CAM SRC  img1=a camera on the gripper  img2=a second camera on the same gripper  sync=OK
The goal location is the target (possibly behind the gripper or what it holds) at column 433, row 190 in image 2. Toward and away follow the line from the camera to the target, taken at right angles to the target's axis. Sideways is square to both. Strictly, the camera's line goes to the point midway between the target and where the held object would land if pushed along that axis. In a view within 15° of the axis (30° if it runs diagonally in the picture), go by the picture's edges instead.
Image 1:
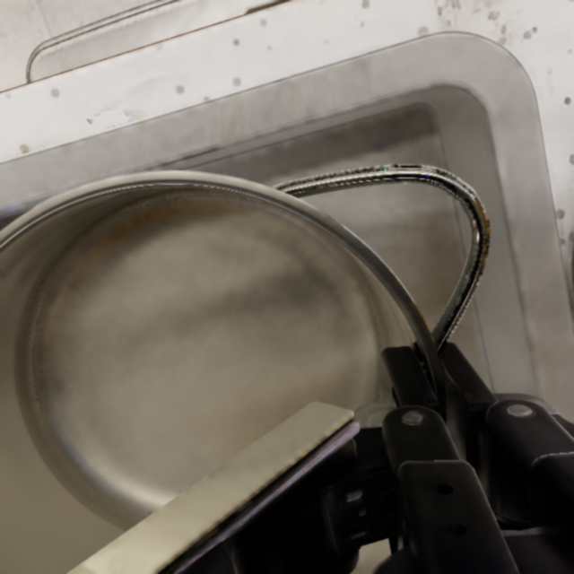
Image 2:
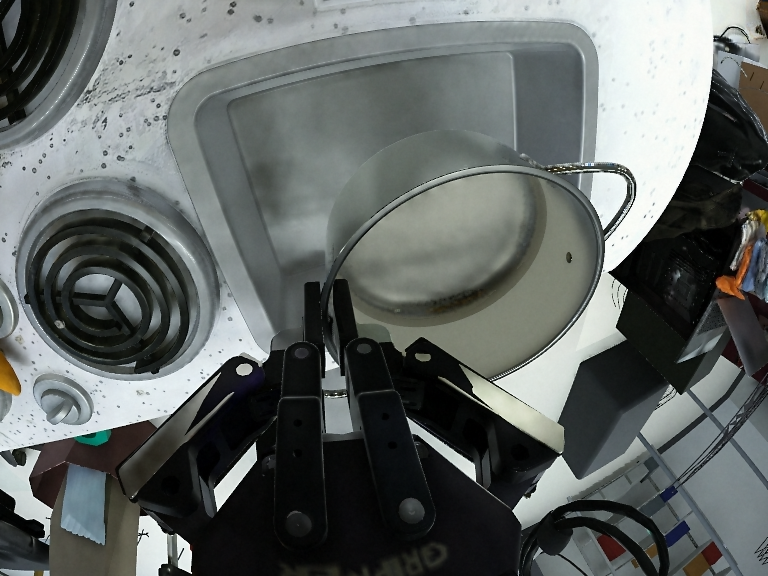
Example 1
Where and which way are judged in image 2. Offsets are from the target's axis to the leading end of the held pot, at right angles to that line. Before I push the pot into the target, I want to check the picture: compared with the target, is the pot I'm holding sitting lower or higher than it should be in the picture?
lower
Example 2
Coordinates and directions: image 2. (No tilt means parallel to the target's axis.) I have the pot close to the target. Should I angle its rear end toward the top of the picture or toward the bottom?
Top
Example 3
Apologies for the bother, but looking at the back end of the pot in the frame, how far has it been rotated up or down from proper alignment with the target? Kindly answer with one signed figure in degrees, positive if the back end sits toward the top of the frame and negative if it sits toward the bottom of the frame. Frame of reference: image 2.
-9°
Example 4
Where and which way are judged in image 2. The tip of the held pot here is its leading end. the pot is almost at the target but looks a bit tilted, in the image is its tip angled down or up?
its tip is angled up.
